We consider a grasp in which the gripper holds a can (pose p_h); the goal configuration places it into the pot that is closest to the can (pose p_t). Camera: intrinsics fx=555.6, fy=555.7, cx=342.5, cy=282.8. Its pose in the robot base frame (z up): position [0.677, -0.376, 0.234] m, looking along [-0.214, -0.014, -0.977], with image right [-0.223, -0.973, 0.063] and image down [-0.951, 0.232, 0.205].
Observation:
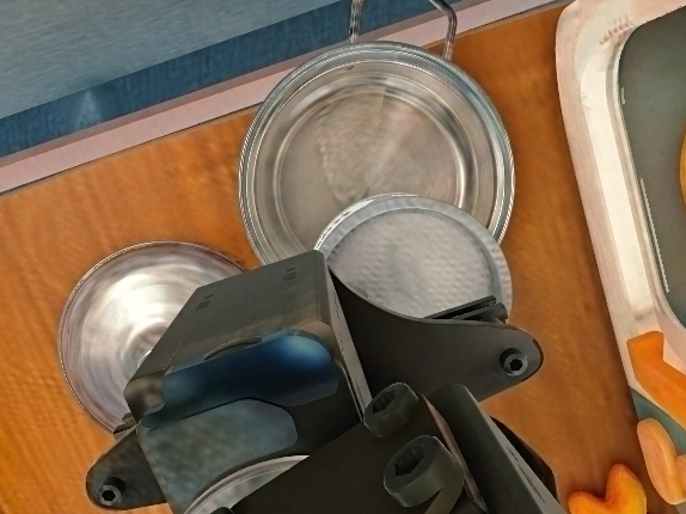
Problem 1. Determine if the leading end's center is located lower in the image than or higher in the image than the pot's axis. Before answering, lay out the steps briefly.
Leading end at (394, 281), pot at (378, 189)
Gap along the axis ≈ 2.9 mm
Pushed straight in, it lands at (393, 279)
Its miss has a component of 90.5 px down in the image
Scale that way ≈ 2.7 px/mm
Offset = 90.5 / 2.7 = 33.5 mm
Answer: lower
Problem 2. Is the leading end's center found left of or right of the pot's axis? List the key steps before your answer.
Leading end at (394, 281), pot at (378, 189)
Gap along the axis ≈ 2.9 mm
Pushed straight in, it lands at (393, 279)
Its miss has a component of 16.2 px right
Scale that way ≈ 2.69 px/mm
Offset = 16.2 / 2.69 = 6.0 mm
Answer: right
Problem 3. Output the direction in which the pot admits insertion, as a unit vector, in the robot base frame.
[0.00, 0.00, -1.00]
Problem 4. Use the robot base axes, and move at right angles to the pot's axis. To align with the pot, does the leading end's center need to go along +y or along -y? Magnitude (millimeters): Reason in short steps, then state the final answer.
Move right ≈ -6.0 mm, along [-0.22, -0.97, 0.00]
Move down in the image ≈ -33.5 mm, along [-0.97, 0.22, 0.00]
y: -6.0 × -0.97 + -33.5 × 0.22 = -1.5 mm
Answer: -y, 1.5 mm
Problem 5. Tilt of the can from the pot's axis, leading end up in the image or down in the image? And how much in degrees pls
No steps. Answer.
0°
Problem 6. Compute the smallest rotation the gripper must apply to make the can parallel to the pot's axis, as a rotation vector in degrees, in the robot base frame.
[0, 0, 0]
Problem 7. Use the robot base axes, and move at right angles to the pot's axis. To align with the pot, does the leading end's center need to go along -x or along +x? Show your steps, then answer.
Move right ≈ -6.0 mm, along [-0.22, -0.97, 0.00]
Move down in the image ≈ -33.5 mm, along [-0.97, 0.22, 0.00]
x: -6.0 × -0.22 + -33.5 × -0.97 = 33.8 mm
Answer: +x
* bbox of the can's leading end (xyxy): [307, 192, 480, 364]
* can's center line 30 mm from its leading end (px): (408, 300)
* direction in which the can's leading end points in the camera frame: [-0.06, -0.20, 0.98]
